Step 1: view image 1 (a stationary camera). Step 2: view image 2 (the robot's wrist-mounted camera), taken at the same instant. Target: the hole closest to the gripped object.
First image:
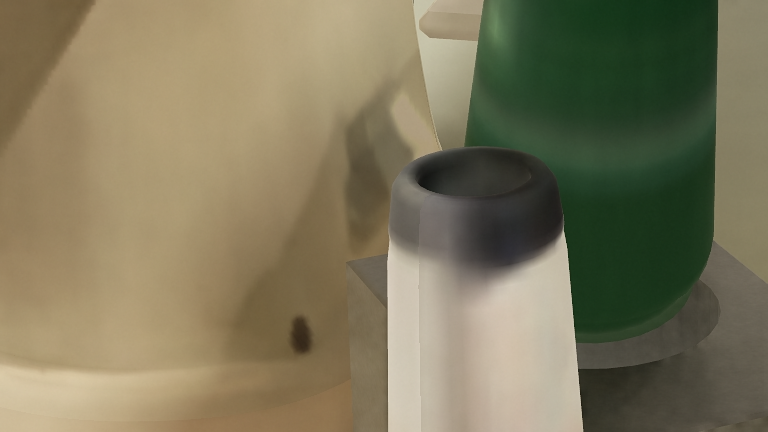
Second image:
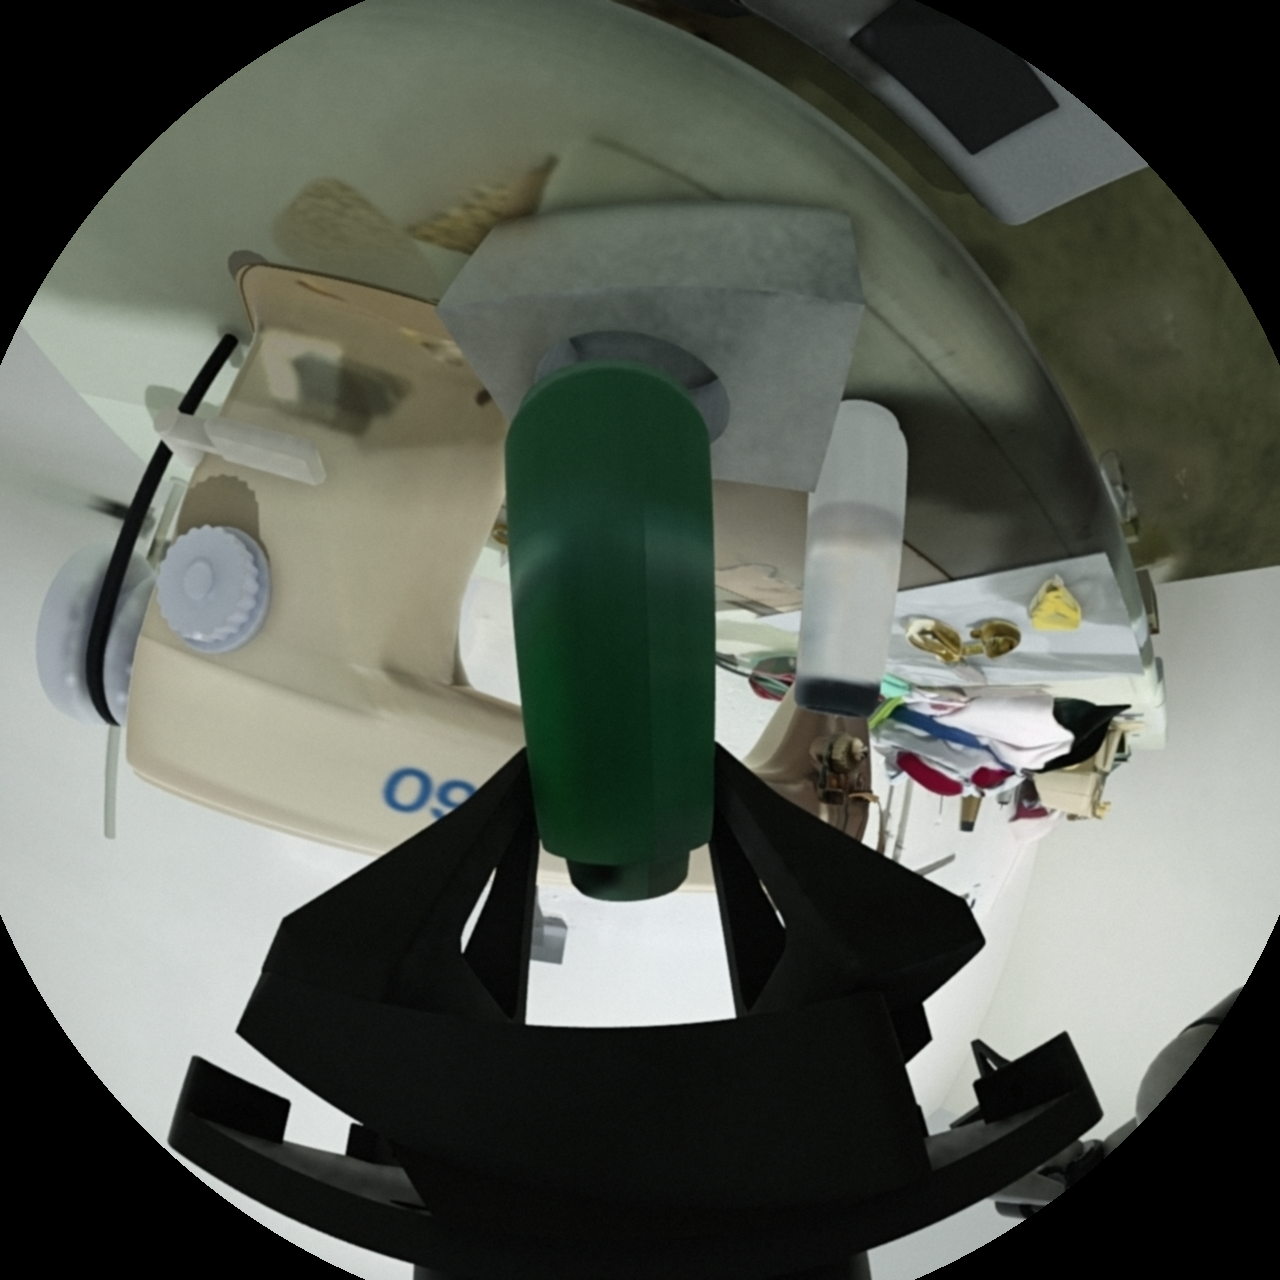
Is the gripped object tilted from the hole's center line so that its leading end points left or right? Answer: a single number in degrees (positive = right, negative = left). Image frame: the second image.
-15
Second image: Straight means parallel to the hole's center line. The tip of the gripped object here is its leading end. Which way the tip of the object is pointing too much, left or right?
It points too much to the left.
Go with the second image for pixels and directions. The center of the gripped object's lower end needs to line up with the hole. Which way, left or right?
Right
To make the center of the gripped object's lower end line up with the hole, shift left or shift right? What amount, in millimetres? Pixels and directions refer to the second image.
Right, 5.3 mm
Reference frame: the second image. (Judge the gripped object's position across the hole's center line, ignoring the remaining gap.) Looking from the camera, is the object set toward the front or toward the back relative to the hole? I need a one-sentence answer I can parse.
It is set toward the back.
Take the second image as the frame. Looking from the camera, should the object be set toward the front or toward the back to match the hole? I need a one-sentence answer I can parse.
It should be set toward the front.
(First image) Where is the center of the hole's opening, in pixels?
(587, 307)
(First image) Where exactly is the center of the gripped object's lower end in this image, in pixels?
(580, 268)
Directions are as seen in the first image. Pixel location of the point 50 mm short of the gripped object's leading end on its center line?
(595, 77)
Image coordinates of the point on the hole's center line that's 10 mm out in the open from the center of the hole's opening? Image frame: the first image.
(587, 265)
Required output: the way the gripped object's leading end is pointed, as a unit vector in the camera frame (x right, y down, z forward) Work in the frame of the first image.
[-0.01, 0.78, 0.62]
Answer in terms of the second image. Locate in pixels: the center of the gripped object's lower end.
(606, 418)
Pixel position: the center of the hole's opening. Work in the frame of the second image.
(630, 402)
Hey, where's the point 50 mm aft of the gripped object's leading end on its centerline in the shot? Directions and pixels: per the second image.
(612, 588)
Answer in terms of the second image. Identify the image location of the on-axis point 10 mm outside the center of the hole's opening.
(622, 429)
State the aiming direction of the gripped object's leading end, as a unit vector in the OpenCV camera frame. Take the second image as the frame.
[-0.06, -0.98, 0.18]
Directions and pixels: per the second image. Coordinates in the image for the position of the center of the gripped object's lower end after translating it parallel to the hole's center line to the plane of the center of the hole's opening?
(611, 400)
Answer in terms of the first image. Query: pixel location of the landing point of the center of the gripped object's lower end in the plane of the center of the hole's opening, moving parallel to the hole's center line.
(580, 296)
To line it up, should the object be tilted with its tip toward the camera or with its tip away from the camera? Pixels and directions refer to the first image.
Tilt it 14° with its tip toward the camera.
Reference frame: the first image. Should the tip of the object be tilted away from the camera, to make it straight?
No
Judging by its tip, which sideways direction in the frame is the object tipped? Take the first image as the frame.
Left
